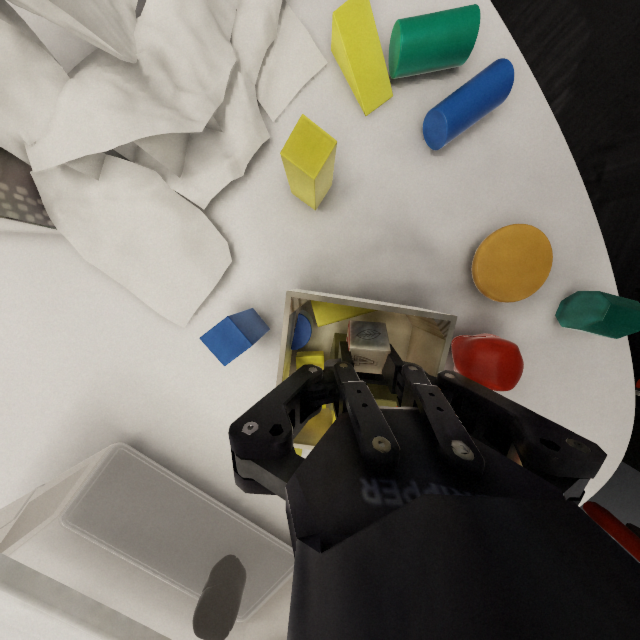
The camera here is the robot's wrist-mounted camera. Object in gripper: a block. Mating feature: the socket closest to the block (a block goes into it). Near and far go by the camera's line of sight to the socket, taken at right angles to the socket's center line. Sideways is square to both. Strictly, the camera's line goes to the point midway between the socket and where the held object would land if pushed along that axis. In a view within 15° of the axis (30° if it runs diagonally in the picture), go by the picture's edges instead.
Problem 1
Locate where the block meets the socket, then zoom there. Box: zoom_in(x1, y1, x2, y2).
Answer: zoom_in(310, 290, 410, 390)
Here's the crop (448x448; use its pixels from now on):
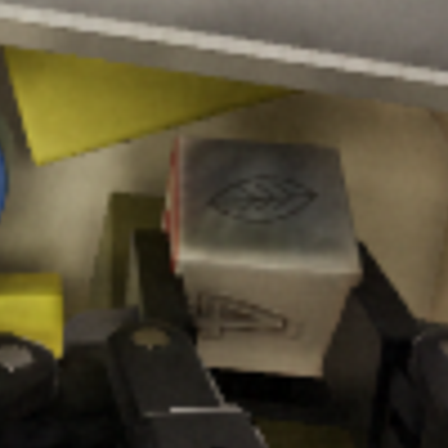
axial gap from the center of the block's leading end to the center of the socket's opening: 5 mm
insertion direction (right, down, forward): [-0.10, 0.73, 0.68]
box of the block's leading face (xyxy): [157, 241, 323, 380]
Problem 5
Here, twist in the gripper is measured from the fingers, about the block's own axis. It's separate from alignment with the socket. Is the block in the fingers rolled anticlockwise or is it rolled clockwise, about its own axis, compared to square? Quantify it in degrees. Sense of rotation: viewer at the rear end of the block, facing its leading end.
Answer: 3 degrees clockwise
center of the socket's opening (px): x=230, y=323
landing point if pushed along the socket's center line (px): x=229, y=320
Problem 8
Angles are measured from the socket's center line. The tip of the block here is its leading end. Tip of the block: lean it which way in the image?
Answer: Left
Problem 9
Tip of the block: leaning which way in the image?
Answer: Right
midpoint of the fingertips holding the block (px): x=239, y=281
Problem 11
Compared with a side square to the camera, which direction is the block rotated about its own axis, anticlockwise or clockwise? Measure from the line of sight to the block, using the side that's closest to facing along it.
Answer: anticlockwise
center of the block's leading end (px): x=235, y=305
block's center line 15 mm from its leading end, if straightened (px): x=255, y=255
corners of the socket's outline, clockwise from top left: x=146, y=248, x=301, y=266, x=327, y=408, x=150, y=388
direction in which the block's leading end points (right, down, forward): [-0.01, 0.75, 0.67]
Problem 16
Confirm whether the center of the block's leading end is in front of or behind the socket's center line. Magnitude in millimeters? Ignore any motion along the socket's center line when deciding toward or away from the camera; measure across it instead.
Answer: 0 mm
